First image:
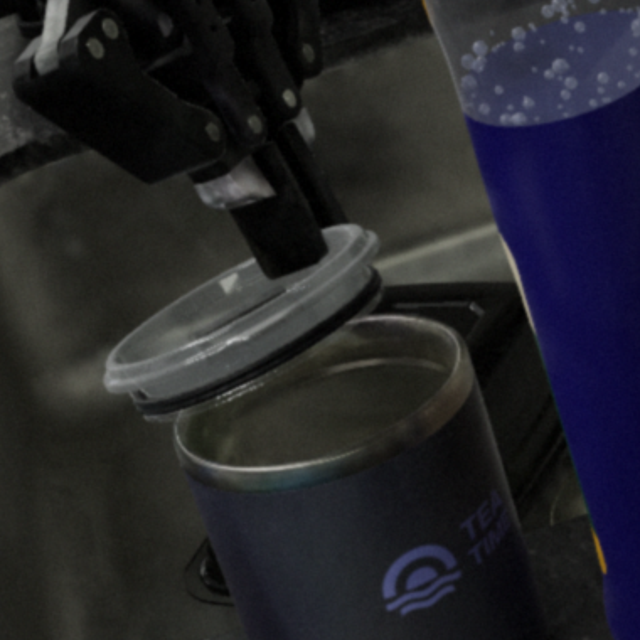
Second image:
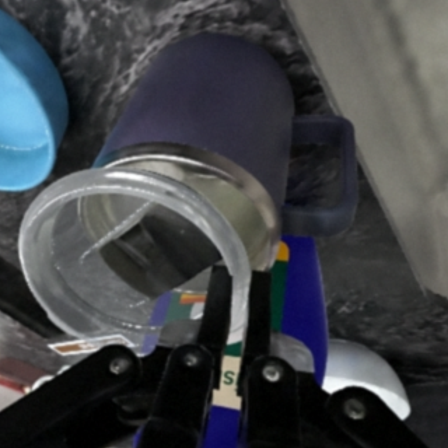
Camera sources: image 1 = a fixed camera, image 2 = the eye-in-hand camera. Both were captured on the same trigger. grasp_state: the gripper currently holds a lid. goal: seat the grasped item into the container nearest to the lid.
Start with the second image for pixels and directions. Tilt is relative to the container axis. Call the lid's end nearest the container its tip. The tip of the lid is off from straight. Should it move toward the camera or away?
toward
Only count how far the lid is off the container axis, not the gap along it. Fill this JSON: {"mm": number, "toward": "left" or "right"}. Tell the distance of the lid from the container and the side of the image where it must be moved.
{"mm": 11.0, "toward": "right"}
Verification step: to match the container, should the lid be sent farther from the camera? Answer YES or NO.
YES
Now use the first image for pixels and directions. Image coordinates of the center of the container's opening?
[318, 388]
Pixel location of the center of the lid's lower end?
[264, 353]
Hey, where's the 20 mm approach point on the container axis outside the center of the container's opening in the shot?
[298, 328]
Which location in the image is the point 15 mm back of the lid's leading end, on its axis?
[239, 307]
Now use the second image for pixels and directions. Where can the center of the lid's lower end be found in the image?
[139, 256]
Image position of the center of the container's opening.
[172, 239]
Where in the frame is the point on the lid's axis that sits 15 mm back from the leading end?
[129, 280]
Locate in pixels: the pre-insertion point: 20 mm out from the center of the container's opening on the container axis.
[160, 275]
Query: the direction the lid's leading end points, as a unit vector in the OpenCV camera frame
[0.21, -0.61, 0.76]
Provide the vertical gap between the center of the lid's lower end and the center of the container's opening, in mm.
17.5 mm
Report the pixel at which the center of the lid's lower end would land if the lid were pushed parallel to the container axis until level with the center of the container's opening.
[150, 225]
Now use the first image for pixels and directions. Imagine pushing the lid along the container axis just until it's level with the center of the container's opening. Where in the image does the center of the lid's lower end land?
[282, 405]
